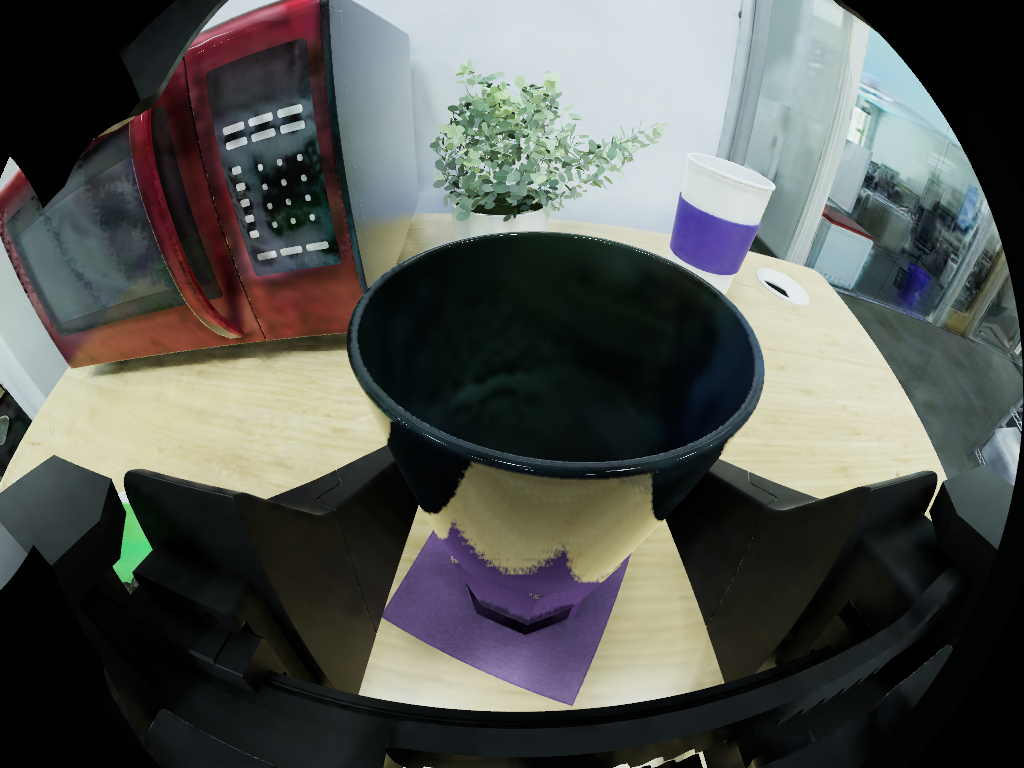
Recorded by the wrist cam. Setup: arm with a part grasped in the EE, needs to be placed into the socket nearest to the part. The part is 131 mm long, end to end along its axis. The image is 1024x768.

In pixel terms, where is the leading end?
(528, 568)

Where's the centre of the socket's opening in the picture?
(527, 569)

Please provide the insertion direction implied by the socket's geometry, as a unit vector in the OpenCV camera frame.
[-0.03, 0.67, 0.74]

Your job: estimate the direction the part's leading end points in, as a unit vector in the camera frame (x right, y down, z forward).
[-0.02, 0.74, 0.67]

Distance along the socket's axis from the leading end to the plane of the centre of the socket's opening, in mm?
Hard to tell when looking along the axis: roughly 0 to 18 mm. A side view would help.

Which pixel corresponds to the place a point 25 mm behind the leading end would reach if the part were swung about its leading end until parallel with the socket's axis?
(532, 552)

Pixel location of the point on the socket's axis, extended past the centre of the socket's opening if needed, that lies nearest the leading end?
(527, 568)

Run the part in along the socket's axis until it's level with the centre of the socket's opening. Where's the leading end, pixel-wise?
(527, 569)

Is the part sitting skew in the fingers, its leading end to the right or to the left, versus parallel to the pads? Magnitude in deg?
0°

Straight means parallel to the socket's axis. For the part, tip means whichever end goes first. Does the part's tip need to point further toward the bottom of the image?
No

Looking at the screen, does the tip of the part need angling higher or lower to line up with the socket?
Higher

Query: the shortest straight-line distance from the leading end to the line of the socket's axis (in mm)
0.2
